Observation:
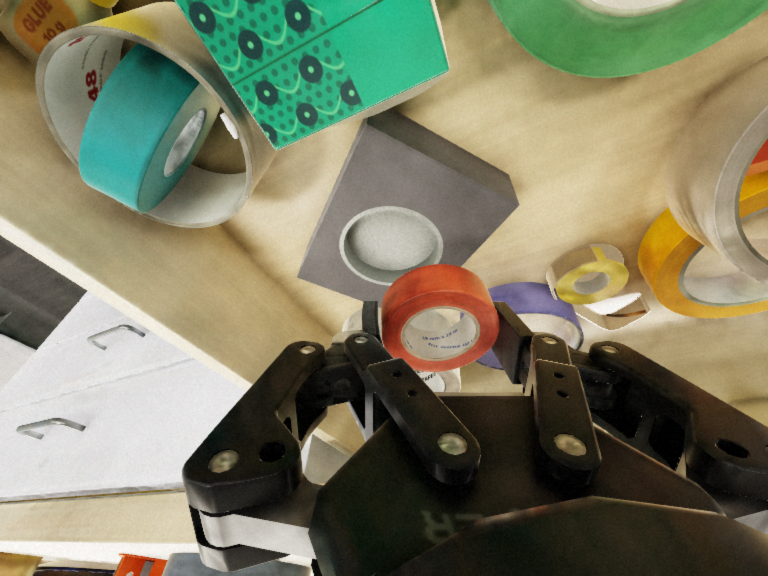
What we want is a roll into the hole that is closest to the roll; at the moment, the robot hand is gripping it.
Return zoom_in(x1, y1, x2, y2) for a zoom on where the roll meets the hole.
zoom_in(300, 120, 620, 440)
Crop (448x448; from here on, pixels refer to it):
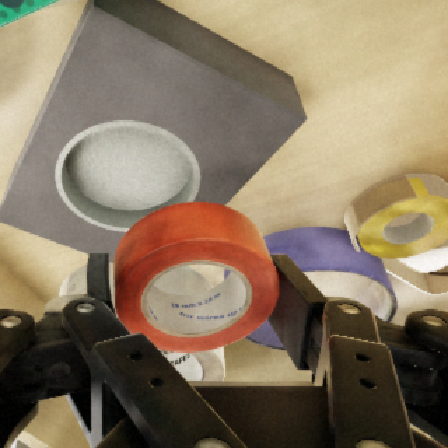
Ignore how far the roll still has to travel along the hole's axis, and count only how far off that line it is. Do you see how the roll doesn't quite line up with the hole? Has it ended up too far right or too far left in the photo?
It's ended up too far right.
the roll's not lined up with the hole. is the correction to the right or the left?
to the left
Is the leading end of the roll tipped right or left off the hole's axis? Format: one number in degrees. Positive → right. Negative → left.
-5
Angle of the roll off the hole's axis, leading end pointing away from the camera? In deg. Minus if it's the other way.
+8
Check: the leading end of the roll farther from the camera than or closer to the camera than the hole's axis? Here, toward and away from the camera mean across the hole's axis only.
Farther
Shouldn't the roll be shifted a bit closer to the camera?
Yes
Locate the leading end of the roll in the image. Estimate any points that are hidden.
[188, 262]
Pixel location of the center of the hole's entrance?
[127, 182]
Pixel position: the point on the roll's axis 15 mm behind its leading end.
[194, 293]
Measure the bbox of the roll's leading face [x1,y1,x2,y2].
[113, 200, 264, 313]
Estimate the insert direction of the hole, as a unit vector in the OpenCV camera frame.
[0.06, -0.73, 0.68]
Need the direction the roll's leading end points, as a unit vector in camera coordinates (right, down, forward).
[-0.01, -0.63, 0.78]
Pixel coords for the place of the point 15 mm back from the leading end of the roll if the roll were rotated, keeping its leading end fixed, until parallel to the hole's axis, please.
[190, 297]
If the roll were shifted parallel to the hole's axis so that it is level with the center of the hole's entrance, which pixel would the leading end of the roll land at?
[185, 188]
